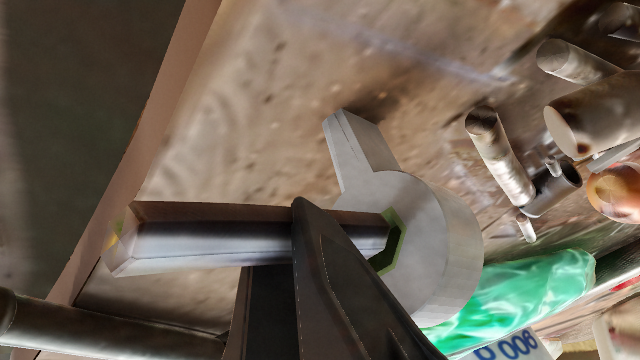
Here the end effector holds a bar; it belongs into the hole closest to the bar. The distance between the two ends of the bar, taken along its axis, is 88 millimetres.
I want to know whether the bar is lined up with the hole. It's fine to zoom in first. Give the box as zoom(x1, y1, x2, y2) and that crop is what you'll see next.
zoom(230, 170, 420, 360)
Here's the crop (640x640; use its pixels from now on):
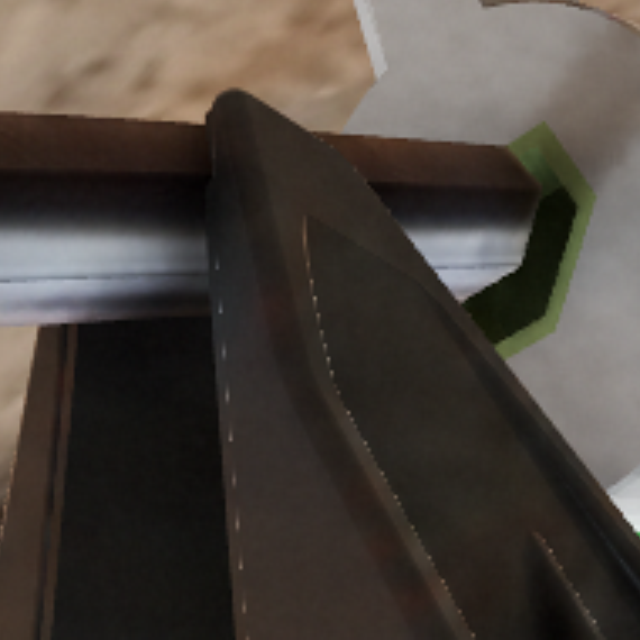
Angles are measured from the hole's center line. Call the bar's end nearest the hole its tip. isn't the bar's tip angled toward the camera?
no
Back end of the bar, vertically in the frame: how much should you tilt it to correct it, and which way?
7°, up
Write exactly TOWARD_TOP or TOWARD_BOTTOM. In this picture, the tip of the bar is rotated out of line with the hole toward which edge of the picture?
TOWARD_TOP
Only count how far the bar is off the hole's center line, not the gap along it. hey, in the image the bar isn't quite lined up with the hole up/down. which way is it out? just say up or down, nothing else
up
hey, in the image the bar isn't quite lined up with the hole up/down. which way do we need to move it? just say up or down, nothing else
down
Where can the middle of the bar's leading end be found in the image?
(490, 224)
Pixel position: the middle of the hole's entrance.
(500, 254)
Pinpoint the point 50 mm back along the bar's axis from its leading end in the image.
(114, 228)
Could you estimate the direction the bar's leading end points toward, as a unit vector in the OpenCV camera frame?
[0.59, 0.07, 0.80]
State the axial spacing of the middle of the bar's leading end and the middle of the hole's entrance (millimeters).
2.2 mm
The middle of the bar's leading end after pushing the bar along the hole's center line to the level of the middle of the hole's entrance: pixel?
(504, 227)
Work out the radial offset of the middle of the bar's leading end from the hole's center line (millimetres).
2.5 mm
